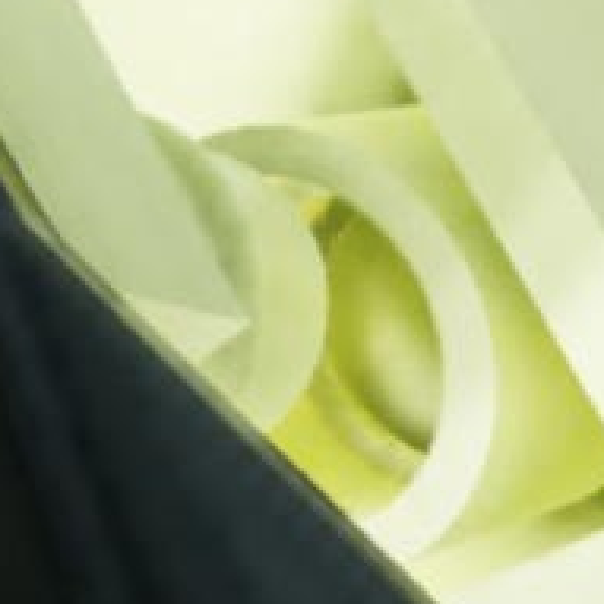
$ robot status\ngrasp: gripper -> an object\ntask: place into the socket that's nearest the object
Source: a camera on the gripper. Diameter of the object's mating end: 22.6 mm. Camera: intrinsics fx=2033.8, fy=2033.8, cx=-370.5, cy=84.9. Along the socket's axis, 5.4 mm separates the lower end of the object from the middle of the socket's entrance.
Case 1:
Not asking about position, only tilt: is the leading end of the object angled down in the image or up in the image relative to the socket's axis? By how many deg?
Down, 15°

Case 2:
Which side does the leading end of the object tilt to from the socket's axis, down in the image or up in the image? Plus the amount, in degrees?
Down, 15°

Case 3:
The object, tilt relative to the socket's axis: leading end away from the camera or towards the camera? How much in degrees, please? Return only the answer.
Away, 6°

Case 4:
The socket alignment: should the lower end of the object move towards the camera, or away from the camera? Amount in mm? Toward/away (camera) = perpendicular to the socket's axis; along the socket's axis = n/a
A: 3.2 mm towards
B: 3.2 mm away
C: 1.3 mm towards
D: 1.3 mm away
C

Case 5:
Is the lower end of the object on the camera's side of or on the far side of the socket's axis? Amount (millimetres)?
Far side, 1.3 mm
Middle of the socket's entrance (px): (277, 353)
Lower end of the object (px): (200, 310)
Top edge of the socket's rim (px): (229, 180)
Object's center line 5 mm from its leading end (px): (156, 299)
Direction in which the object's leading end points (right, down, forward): [0.76, 0.21, 0.62]
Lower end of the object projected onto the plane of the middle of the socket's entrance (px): (246, 300)
